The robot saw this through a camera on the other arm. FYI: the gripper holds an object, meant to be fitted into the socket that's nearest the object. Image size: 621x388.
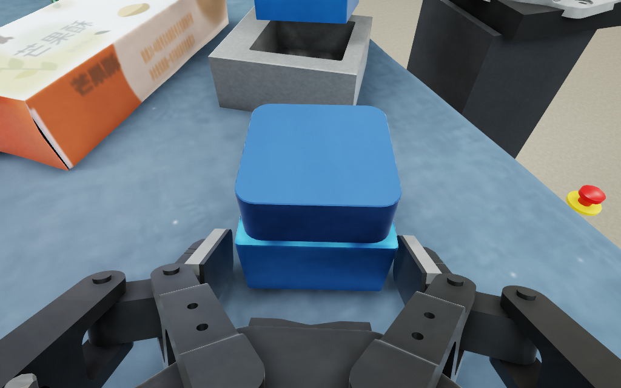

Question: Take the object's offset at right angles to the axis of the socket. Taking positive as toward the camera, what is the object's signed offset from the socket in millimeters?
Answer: -20.8 mm
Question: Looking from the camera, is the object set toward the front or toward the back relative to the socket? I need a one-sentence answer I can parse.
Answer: It is set toward the back.
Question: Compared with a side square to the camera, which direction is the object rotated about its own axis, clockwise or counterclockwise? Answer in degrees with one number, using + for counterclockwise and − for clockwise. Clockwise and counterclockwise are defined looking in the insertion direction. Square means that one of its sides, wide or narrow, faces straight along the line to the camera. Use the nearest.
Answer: -14
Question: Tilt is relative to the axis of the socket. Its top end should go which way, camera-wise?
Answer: Toward the camera.
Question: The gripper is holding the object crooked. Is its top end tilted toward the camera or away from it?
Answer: away
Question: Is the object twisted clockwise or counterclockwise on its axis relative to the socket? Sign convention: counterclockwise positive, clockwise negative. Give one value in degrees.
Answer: -1
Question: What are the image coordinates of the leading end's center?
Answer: (310, 10)
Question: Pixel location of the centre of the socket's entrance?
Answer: (305, 34)
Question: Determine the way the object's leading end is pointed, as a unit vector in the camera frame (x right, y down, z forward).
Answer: [0.02, 0.75, 0.66]
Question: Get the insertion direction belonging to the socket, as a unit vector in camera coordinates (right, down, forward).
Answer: [-0.01, 0.66, 0.75]
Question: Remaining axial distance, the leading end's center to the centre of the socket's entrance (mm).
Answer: 9.1 mm
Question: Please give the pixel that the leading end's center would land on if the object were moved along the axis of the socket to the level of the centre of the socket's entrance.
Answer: (310, 23)
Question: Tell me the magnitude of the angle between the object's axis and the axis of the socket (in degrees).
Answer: 8 deg
